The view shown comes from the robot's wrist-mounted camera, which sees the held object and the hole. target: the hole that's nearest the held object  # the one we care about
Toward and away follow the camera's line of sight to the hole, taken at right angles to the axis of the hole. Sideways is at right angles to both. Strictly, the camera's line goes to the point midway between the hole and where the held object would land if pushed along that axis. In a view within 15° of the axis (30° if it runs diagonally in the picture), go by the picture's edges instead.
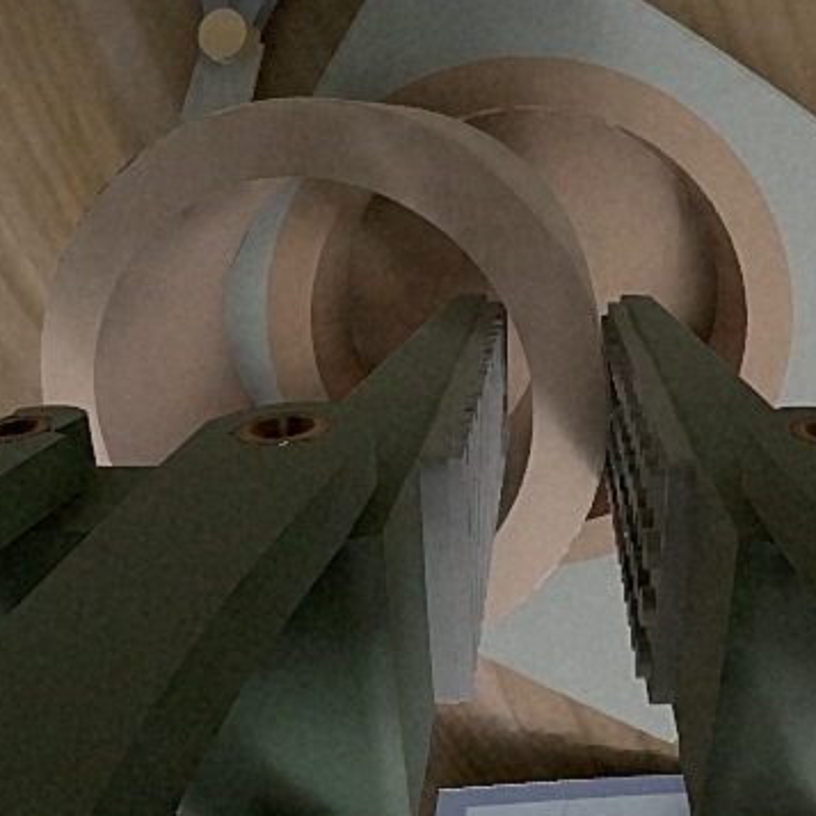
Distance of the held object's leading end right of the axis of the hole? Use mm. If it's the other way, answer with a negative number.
-25.6
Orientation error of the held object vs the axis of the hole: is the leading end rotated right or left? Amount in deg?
right, 1°
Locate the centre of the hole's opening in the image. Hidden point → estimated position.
(527, 330)
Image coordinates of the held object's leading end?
(377, 322)
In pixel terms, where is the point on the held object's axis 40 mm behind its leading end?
(318, 390)
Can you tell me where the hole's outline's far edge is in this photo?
(439, 509)
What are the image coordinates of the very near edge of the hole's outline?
(629, 130)
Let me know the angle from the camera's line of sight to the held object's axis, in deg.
18°
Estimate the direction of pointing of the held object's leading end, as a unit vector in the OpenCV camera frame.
[0.03, -0.40, 0.92]
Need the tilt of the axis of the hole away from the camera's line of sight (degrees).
14°
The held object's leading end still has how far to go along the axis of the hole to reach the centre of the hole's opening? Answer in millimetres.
Unclear when looking along the axis: roughly 0 to 14 mm. A side view would help.
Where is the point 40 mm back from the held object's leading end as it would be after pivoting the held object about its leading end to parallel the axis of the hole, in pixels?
(321, 392)
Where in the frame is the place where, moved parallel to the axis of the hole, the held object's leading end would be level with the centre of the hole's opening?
(379, 320)
